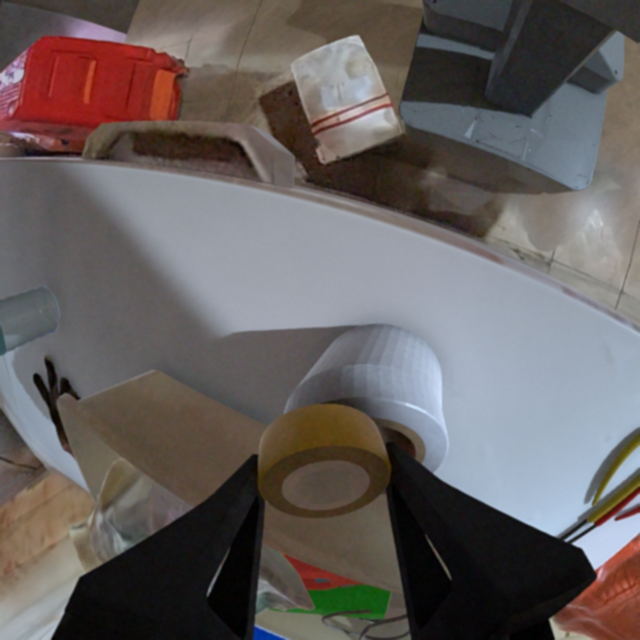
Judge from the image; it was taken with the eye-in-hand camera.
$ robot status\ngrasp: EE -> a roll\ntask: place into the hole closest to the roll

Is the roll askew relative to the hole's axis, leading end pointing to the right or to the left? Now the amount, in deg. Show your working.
Leading end at [320, 446]
10 mm back along its center line: [323, 467]
If it were straight, that would be at [317, 469]
The difference has a component of 6.1 px to the right
At about 2.98 px/mm, that's 6.1 / 2.98 = 2.0 mm
Its rear end leans asin(2.0 / 10) = 12° that way, so its leading end points to the left
So: Left, 12°
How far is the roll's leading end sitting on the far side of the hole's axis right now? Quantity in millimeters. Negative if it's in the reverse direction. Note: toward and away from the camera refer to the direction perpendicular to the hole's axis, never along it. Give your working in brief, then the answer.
Leading end at [320, 446], hole at [362, 457]
Gap along the axis ≈ 8.1 mm
Pushed straight in, it lands at [322, 429]
Its miss has a component of 26.2 px nearer to the camera
Scale that way ≈ 1.48 px/mm
Offset = 26.2 / 1.48 = 17.7 mm
So: -17.7
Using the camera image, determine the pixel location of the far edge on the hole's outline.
[358, 483]
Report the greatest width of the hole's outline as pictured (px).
107 px
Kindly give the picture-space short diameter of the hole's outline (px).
59 px
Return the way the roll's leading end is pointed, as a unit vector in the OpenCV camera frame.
[-0.10, -0.43, 0.90]
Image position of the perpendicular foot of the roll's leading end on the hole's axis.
[362, 474]
